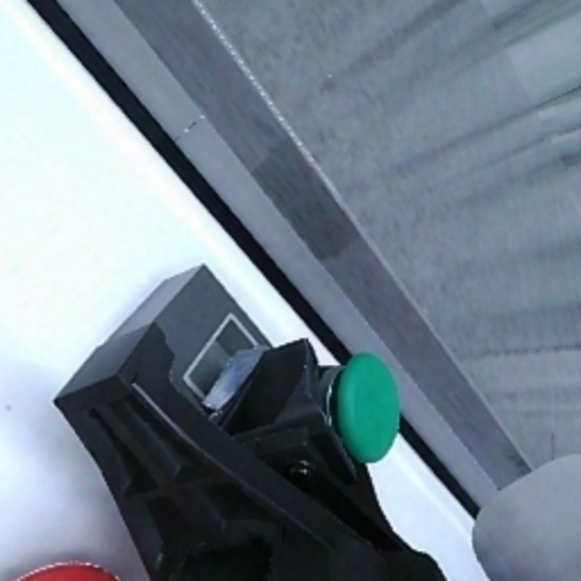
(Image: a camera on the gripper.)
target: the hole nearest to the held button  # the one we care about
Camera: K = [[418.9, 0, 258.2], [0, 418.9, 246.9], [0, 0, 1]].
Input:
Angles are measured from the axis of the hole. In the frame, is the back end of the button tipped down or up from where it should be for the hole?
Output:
down
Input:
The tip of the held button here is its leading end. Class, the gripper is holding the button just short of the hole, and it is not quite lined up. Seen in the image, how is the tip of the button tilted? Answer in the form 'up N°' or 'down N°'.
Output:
up 4°
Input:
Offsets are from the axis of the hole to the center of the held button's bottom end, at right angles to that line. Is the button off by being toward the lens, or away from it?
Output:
Toward the lens, 2.7 mm.
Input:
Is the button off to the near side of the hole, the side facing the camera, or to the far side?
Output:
near
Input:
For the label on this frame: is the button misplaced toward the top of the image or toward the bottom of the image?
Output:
Bottom
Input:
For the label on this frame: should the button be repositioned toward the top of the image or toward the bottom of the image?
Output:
Top
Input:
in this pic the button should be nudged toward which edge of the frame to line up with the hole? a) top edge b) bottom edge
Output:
a
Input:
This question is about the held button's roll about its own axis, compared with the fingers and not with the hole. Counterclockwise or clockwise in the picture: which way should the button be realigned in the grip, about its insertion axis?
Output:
clockwise
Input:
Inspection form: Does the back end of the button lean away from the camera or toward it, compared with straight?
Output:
The back end leans 4° away from the camera.
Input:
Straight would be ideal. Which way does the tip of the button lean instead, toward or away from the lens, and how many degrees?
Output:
Toward the lens, 4°
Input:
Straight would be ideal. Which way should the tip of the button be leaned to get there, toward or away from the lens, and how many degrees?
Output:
Away from the lens, 4°
